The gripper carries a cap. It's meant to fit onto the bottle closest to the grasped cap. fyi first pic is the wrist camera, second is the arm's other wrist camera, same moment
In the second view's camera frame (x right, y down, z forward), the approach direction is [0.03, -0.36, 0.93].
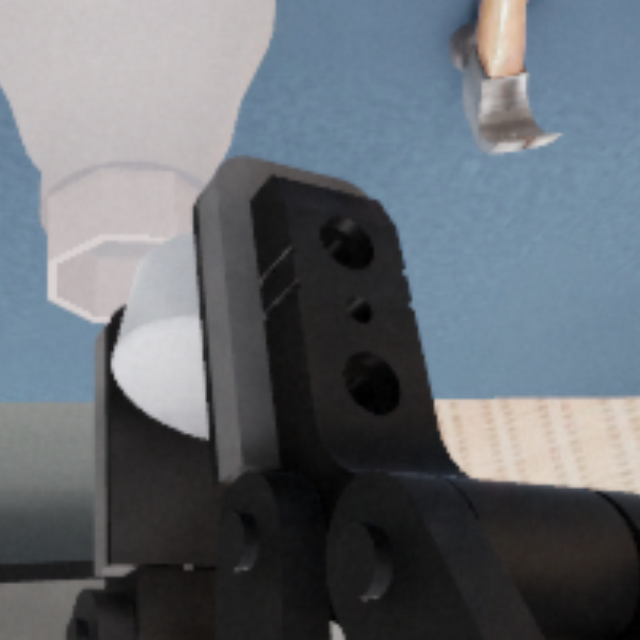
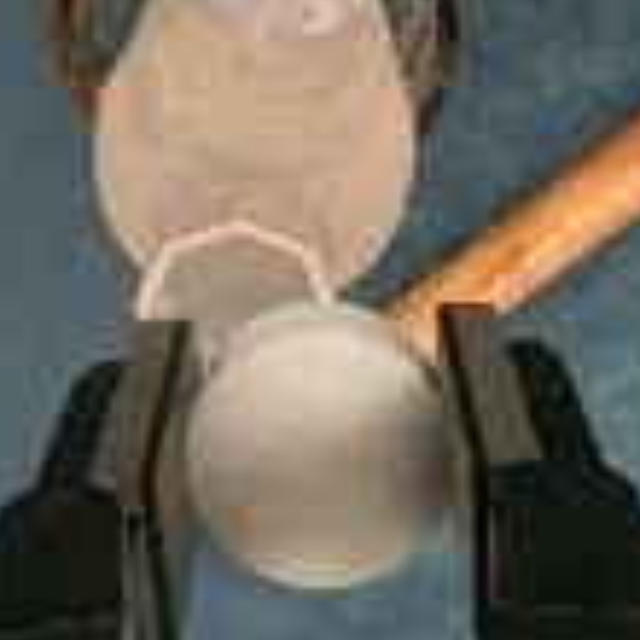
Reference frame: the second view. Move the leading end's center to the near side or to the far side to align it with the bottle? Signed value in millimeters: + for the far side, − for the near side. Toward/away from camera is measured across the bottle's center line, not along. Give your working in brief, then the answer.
The second view: leading end at (321, 423), bottle at (236, 313)
The first view: leading end at (245, 303), bottle at (132, 282)
Let g be the gap along the axis, d the offset away from the second view's camera, and s the offset to the right in the second view
s ≈ 10.8 mm
In the second view it looks 12.2 mm out along the axis: 0.45 g + 0.89 d - 0.07 s = 12.2
In the first view it looks 3.2 mm out along the axis: 0.85 g + 0.24 d - 0.46 s = 3.2
Solving: g = 6.4 mm, d = 11.3 mm
Answer: -11.3
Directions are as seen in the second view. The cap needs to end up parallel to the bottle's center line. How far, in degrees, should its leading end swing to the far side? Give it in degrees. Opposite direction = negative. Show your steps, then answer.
If it were straight, the cap would be seen about 32° from end-on
It's seen about 17° from end-on
Its tail end leans 32 - 17 = 15° to the near side, so its leading end points to the far side
Answer: -15
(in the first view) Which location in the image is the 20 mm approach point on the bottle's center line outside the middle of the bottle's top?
(136, 415)
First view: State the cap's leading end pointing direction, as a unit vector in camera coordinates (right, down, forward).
[0.14, -0.80, 0.58]
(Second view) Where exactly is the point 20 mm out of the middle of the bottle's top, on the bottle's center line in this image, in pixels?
(227, 396)
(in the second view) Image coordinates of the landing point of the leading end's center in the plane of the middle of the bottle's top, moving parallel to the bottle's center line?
(320, 396)
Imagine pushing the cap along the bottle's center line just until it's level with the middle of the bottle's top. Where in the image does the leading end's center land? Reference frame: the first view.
(241, 262)
